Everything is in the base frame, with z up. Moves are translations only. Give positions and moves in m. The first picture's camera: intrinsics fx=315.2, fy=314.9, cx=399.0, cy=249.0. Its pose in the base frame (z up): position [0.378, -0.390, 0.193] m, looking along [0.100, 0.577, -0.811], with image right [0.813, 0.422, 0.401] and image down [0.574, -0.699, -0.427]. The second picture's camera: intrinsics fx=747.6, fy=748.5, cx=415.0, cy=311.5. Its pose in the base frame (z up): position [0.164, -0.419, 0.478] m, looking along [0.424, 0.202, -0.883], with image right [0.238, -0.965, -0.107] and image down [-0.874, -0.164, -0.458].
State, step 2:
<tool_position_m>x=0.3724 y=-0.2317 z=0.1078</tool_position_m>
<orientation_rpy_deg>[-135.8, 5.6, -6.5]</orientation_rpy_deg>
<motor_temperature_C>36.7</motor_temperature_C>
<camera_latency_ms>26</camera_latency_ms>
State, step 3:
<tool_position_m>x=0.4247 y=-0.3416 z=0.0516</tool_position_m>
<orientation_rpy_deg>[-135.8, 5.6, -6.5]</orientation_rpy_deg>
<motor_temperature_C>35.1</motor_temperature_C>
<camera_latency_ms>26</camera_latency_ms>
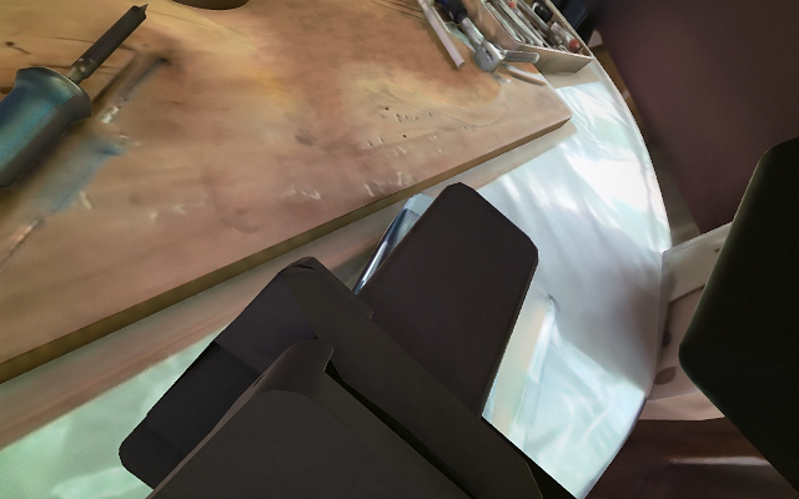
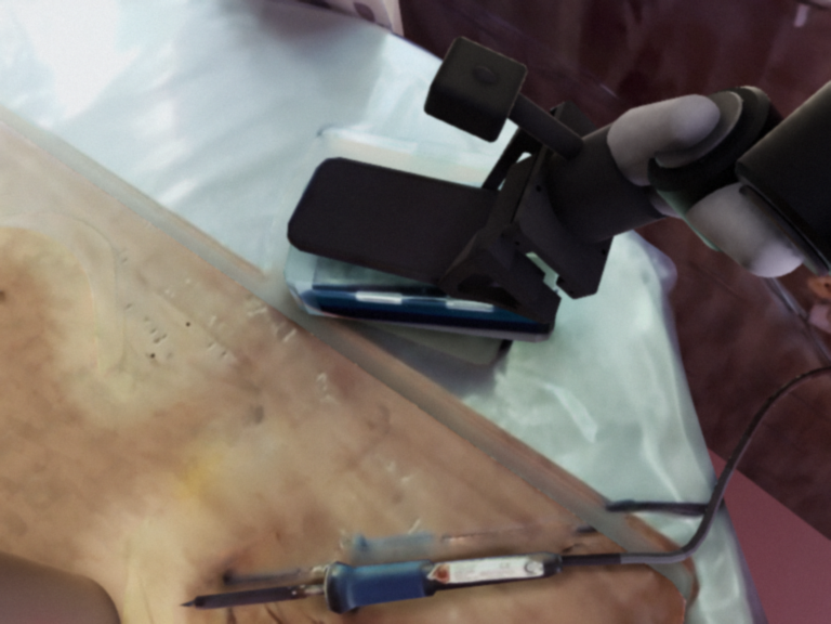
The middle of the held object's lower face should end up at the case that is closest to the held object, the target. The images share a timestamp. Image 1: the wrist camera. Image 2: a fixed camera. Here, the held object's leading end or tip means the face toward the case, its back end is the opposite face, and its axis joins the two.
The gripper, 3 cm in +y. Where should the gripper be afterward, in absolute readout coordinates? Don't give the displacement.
x=0.4247 y=-0.3116 z=0.0516
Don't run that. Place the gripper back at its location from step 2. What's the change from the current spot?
x=-0.0523 y=0.1099 z=0.0562
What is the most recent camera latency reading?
26 ms
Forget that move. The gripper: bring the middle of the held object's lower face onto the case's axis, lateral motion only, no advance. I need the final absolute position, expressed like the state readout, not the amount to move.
x=0.4350 y=-0.3484 z=0.0516
